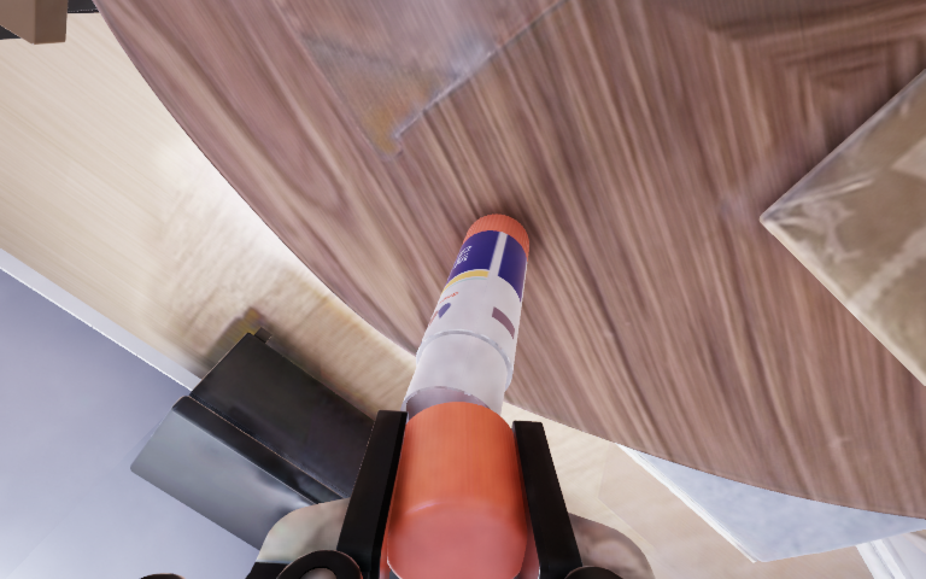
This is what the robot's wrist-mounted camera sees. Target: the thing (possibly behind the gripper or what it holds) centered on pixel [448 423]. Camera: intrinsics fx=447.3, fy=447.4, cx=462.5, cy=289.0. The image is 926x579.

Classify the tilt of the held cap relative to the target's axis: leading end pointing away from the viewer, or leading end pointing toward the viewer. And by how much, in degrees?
9 degrees away
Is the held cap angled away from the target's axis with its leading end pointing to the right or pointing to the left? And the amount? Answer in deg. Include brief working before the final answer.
Leading end at (457, 447)
20 mm back along its center line: (457, 526)
If it were straight, that would be at (437, 532)
The difference has a component of 17.8 px to the right
At about 5.28 px/mm, that's 17.8 / 5.28 = 3.4 mm
Its rear end leans asin(3.4 / 20) = 10° that way, so its leading end points to the left
Answer: 10 degrees left
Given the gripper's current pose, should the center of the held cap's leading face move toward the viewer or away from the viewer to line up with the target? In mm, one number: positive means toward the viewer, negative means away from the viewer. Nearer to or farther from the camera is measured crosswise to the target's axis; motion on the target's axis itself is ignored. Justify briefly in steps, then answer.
Leading end at (457, 447), target at (448, 423)
Gap along the axis ≈ 4.7 mm
Pushed straight on, it lands at (461, 431)
Its miss has a component of 4.7 px away from the viewer
Scale that way ≈ 2.82 px/mm
Offset = 4.7 / 2.82 = 1.7 mm
Answer: +1.7
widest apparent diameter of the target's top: 101 px
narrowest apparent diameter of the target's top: 67 px
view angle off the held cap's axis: 45 degrees
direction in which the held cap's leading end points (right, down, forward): [-0.01, -0.42, 0.91]
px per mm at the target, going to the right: 4.2
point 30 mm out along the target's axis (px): (413, 551)
